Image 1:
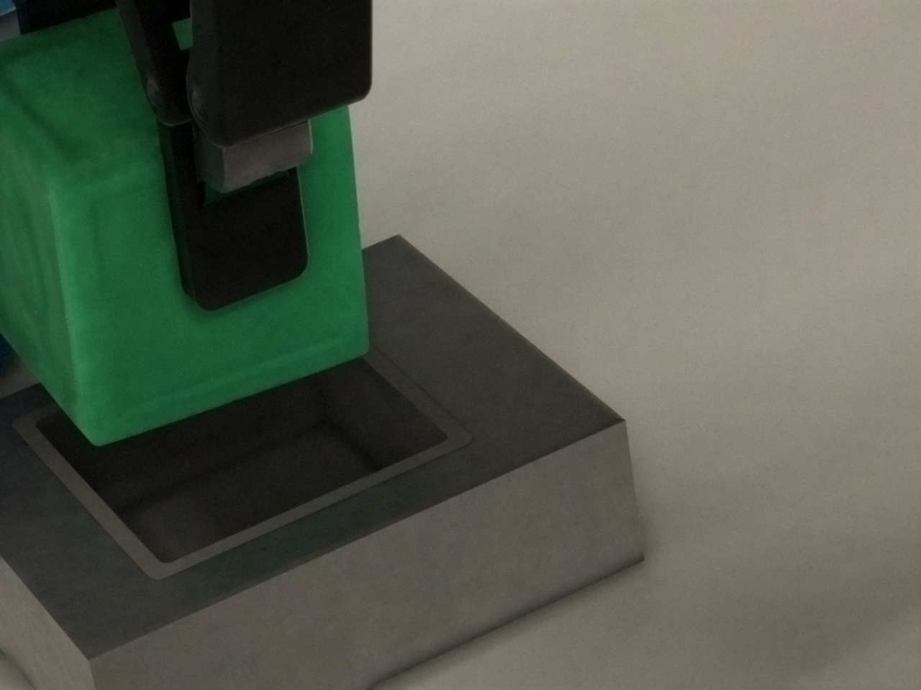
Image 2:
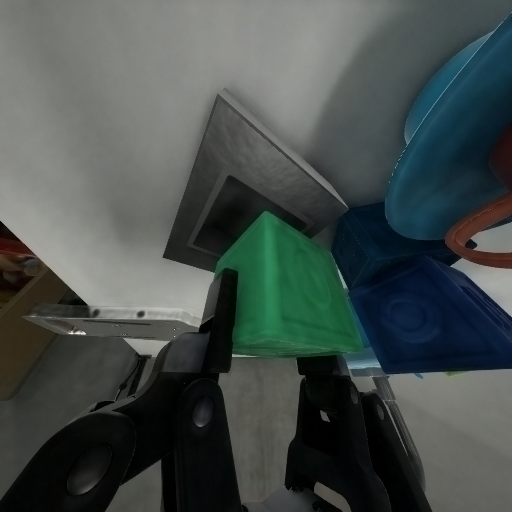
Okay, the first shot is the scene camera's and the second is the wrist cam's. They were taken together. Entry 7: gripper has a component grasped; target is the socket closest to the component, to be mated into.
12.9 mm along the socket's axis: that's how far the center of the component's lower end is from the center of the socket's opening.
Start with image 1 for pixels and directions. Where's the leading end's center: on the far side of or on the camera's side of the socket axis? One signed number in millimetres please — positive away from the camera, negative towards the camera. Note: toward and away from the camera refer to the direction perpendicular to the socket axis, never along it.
15.4
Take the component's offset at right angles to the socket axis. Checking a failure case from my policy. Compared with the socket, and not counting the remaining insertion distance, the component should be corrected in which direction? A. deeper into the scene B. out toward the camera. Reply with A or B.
B
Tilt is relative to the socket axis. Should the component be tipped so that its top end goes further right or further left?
left
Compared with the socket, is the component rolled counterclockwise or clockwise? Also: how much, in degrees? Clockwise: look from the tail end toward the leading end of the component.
clockwise, 2°
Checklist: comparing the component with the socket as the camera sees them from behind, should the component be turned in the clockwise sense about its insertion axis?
No
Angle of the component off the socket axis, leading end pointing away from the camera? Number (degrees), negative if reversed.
1
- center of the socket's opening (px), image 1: [238, 429]
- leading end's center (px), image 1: [174, 335]
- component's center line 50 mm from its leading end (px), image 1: [141, 92]
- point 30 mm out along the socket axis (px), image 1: [208, 289]
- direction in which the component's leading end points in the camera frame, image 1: [0.07, 0.84, 0.54]
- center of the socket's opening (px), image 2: [247, 235]
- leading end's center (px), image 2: [271, 256]
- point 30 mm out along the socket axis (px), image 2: [248, 273]
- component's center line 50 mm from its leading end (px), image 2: [275, 343]
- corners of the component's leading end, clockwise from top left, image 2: [265, 207], [331, 252], [274, 283], [216, 261]
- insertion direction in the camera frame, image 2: [-0.04, -0.77, 0.63]
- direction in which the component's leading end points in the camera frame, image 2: [0.02, -0.79, 0.61]
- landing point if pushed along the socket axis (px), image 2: [269, 242]
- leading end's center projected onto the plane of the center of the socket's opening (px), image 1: [187, 393]
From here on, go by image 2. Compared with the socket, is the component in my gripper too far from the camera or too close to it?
It's too far from the camera.
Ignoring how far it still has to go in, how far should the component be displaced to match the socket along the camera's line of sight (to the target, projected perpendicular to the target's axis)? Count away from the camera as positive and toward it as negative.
-9.0 mm
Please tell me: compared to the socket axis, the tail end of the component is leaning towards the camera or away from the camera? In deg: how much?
away, 1°
